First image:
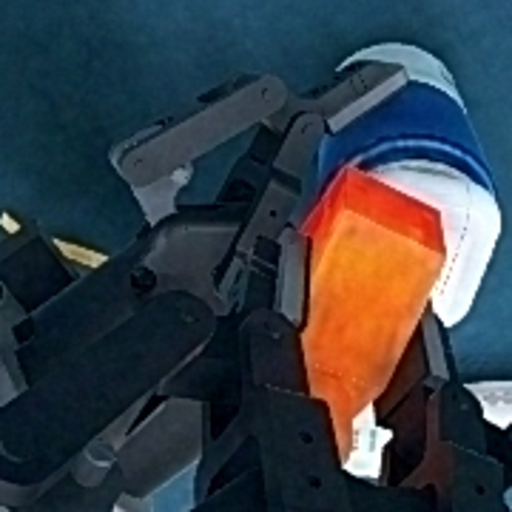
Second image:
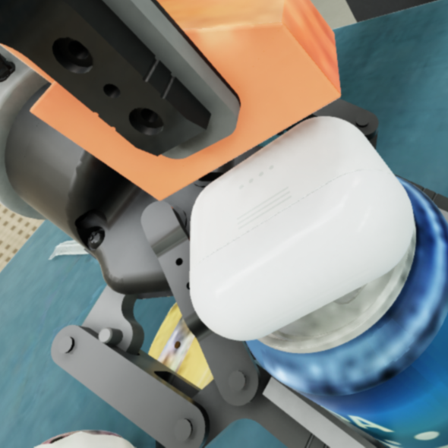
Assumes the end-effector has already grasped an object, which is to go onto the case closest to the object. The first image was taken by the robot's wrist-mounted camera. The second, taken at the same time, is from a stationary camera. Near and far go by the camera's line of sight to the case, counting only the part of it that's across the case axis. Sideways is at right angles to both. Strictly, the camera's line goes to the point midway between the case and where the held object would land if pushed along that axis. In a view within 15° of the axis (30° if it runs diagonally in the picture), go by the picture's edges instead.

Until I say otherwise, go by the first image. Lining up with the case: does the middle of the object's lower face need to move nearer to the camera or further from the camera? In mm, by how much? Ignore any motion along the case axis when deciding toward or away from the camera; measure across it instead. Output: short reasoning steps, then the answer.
The first image: leading end at (337, 263), case at (419, 273)
The second image: leading end at (242, 122), case at (259, 193)
Let g be the gap along the axis, d the offset away from the first image's camera, and s the offset to the right in the first image
s ≈ -23.3 mm
In the first image it looks -7.6 mm out along the axis: 0.6 g + 0.8 d + 0.07 s = -7.6
In the second image it looks 17.3 mm out along the axis: 0.8 g - 0.59 s = 17.3
Solving: g = 4.4 mm, d = -10.8 mm
So: further, 10.8 mm
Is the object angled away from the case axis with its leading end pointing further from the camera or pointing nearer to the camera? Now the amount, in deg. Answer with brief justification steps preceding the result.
If it were straight, the object would be seen about 35° from end-on
It's seen about 40° from end-on
Its tail end leans 40 - 35 = 5° further from the camera, so its leading end points nearer to the camera
So: nearer, 5°
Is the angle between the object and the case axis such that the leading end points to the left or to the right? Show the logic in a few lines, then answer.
Leading end at (337, 263)
50 mm back along its center line: (331, 400)
If it were straight, that would be at (343, 388)
The difference has a component of 14.5 px to the left
At about 4.41 px/mm, that's 14.5 / 4.41 = 3.3 mm
Its tail end leans asin(3.3 / 50) = 4° that way, so its leading end points to the right
So: right
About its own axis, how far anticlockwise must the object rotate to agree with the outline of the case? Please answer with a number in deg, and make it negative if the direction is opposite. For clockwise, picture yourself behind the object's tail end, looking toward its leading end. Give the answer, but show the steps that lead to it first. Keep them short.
Across its leading end, its midline runs from (291, 242) to (381, 282)
Matched to the case, that would run from (286, 252) to (387, 272)
So it's rolled about 17° clockwise
So: +17
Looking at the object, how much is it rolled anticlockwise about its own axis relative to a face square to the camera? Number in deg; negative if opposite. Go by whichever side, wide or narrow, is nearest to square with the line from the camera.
-28
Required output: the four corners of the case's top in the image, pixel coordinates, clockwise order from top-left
(382, 205), (494, 224), (452, 331), (348, 316)
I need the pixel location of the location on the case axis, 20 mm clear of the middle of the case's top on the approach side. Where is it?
(429, 315)
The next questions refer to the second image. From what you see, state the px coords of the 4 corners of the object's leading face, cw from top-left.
(184, 137), (335, 33), (342, 97), (159, 202)
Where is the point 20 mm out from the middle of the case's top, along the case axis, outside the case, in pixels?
(202, 135)
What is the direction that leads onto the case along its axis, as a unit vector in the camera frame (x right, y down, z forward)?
[0.58, 0.63, 0.52]
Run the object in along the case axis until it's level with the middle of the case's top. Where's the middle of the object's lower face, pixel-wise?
(251, 132)
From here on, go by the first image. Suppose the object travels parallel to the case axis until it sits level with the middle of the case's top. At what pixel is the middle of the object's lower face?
(337, 254)
